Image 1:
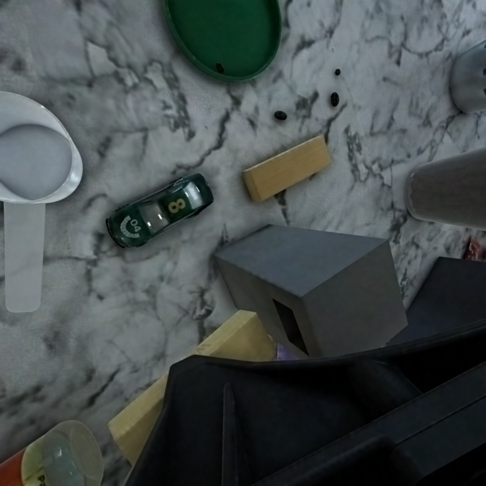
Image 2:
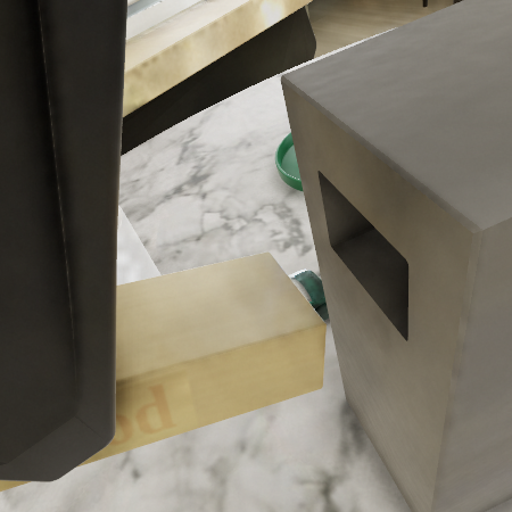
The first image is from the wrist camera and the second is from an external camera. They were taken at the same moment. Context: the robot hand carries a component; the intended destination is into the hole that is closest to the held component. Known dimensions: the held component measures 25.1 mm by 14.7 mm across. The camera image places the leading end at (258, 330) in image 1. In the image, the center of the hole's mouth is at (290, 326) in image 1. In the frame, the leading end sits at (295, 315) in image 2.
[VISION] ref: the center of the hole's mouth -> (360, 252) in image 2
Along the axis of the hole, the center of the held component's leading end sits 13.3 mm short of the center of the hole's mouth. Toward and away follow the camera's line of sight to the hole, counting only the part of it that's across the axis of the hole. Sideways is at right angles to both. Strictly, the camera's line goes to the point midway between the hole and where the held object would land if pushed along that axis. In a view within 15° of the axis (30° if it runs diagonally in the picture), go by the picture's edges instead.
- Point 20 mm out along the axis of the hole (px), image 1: (258, 348)
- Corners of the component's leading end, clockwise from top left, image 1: (239, 309), (256, 311), (277, 352), (259, 346)
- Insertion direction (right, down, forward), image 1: [0.83, -0.44, 0.33]
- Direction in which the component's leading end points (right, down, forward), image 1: [0.69, -0.47, 0.54]
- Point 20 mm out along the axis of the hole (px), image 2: (251, 300)
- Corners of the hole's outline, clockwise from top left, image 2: (317, 168), (408, 262), (407, 343), (330, 245)
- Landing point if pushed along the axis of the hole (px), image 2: (360, 286)
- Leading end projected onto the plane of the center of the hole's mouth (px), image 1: (278, 316)

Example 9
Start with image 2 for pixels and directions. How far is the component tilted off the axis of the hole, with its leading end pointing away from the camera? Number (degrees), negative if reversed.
11

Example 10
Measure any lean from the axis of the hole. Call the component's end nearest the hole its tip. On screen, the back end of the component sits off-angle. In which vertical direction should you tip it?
Down

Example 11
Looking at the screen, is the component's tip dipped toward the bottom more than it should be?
Yes

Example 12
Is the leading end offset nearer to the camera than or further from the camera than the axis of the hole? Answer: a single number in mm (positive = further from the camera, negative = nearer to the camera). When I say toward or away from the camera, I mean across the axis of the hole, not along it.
8.4

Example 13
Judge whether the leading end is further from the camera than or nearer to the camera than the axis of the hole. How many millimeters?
Further, 8.4 mm

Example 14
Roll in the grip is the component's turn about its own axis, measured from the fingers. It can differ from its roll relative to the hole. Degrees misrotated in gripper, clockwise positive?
-8°

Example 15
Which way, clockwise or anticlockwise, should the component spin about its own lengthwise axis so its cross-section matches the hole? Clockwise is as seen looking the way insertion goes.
Clockwise

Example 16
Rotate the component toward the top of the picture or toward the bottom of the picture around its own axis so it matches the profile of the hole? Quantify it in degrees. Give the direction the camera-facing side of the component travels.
Down, 7°

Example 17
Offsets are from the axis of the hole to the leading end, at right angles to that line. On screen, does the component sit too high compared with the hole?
No

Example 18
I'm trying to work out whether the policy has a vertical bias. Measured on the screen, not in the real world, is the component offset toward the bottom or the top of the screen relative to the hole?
Bottom

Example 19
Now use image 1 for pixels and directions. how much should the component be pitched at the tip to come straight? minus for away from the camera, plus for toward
+11°

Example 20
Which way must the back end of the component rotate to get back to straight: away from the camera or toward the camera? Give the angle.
Away from the camera, 11°

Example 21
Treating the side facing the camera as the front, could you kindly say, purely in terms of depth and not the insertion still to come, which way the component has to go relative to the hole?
Toward the front
